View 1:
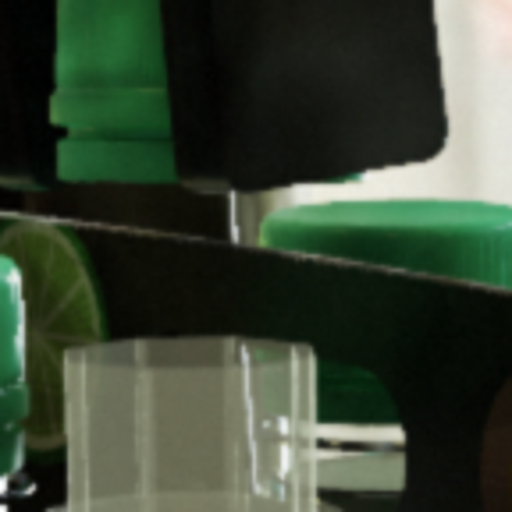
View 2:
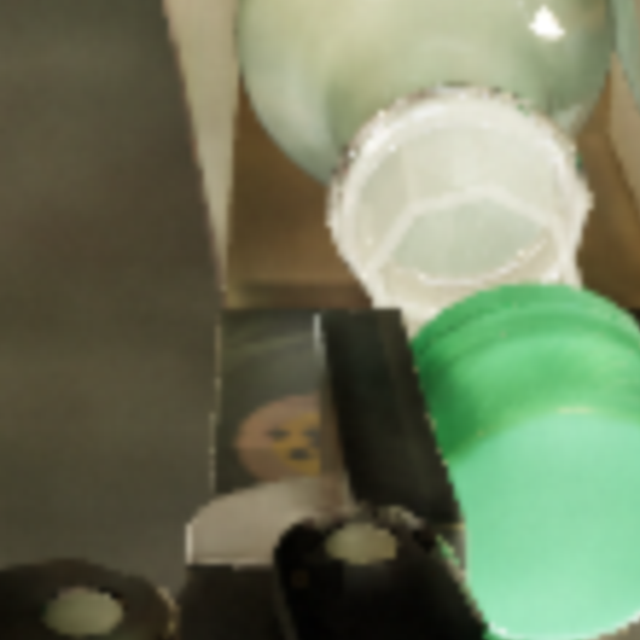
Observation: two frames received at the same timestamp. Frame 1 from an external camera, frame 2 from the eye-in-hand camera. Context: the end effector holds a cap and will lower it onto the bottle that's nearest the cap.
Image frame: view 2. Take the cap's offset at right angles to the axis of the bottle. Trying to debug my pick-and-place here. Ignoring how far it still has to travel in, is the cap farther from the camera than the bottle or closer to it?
Farther
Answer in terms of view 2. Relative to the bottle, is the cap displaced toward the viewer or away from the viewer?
Away from the viewer
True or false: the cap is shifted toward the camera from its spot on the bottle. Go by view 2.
False
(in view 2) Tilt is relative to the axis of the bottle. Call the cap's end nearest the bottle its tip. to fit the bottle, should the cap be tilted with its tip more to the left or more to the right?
right
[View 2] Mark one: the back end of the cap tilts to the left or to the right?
right
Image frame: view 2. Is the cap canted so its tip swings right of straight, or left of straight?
Left
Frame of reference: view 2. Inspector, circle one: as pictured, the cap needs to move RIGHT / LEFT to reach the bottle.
Left
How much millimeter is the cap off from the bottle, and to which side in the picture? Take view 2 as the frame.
2 mm to the right
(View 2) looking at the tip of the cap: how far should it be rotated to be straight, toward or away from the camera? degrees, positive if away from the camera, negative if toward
+5°
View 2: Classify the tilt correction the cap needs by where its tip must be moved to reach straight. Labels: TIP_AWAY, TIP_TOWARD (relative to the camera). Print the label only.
TIP_AWAY
